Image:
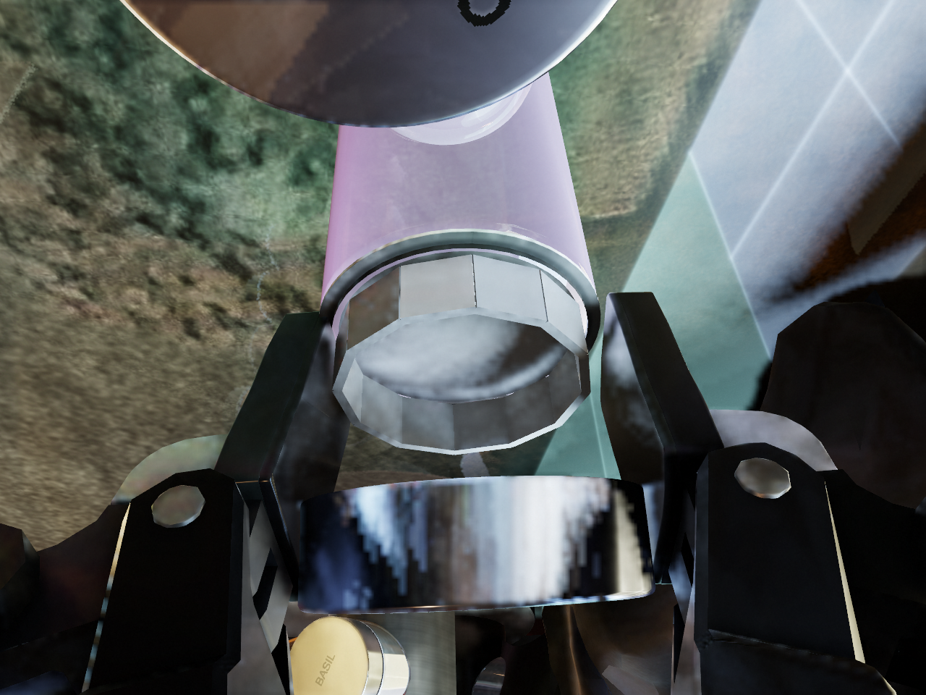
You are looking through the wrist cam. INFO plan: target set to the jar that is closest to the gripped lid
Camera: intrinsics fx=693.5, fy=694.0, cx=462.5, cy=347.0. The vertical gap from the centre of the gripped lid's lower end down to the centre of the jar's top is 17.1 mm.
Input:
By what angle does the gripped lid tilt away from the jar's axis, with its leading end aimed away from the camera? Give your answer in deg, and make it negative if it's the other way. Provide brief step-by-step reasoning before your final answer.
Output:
If it were straight, the gripped lid would be seen about 65° from end-on
It's seen about 84° from end-on
Its back end leans 84 - 65 = 19° away from the camera, so its leading end points towards the camera
Answer: -19
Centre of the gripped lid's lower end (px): (471, 499)
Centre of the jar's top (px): (463, 391)
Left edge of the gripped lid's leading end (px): (304, 507)
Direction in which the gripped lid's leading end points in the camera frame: [-0.05, -0.95, 0.31]
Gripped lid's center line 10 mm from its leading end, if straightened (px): (476, 576)
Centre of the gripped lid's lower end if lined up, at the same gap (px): (468, 501)
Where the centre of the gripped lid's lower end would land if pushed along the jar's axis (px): (465, 390)
